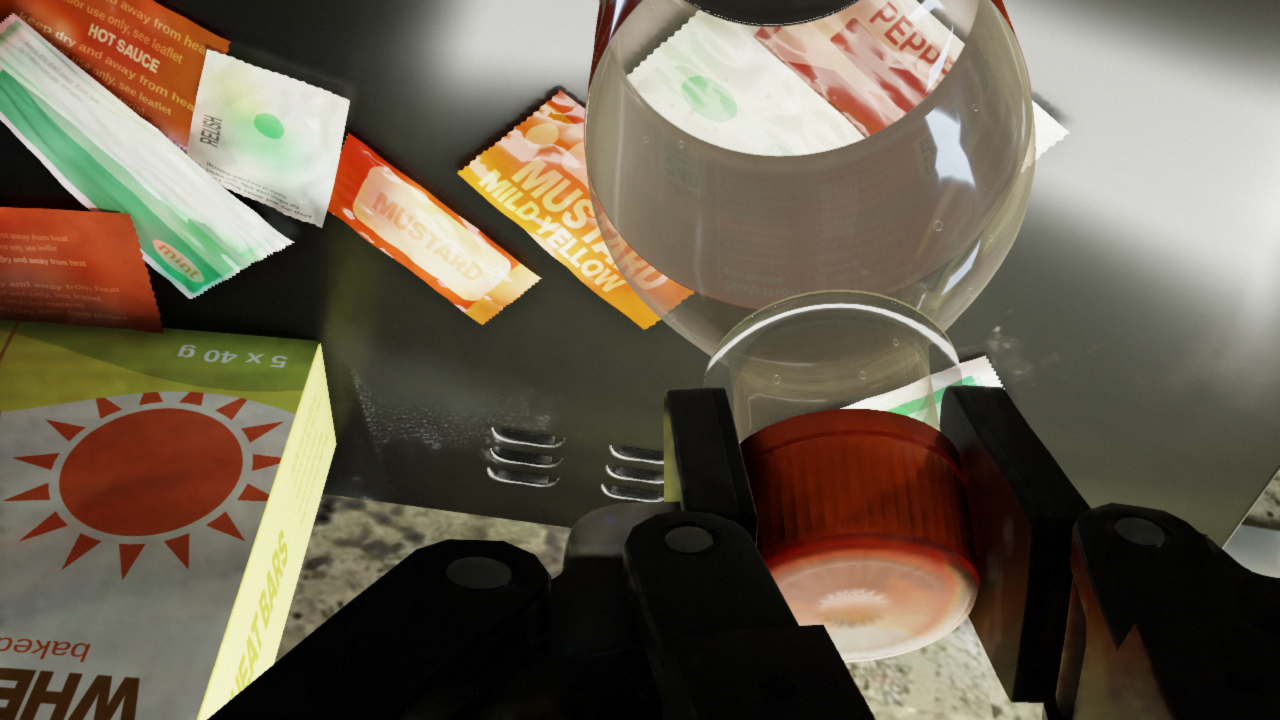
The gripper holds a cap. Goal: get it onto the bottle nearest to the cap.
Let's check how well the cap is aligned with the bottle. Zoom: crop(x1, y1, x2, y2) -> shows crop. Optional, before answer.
crop(590, 220, 1070, 700)
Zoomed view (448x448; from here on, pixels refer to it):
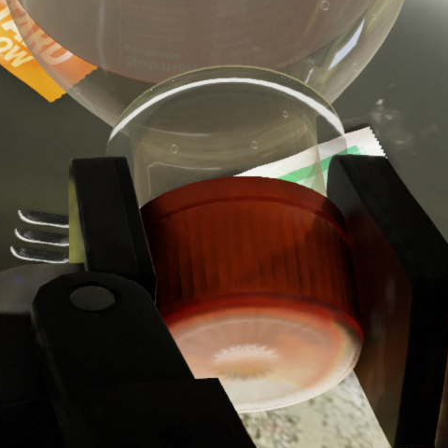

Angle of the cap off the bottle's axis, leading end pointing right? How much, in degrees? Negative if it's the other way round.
0

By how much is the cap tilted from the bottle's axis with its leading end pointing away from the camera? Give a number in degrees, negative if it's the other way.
-9

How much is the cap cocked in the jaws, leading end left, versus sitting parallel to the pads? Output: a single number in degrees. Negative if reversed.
-1

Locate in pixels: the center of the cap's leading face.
(231, 245)

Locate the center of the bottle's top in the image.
(226, 165)

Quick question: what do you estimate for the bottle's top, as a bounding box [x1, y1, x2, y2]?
[105, 72, 347, 248]

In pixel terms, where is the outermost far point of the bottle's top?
(235, 247)

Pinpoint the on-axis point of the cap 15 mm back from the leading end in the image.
(243, 348)

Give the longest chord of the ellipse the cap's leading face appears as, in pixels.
231 px

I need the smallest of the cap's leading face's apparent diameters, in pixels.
128 px

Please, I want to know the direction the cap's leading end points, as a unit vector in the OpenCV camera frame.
[0.00, -0.77, 0.63]

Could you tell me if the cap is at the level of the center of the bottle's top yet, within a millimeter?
no

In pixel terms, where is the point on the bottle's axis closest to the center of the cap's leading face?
(235, 245)

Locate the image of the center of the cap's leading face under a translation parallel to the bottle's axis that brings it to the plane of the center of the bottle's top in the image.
(222, 166)
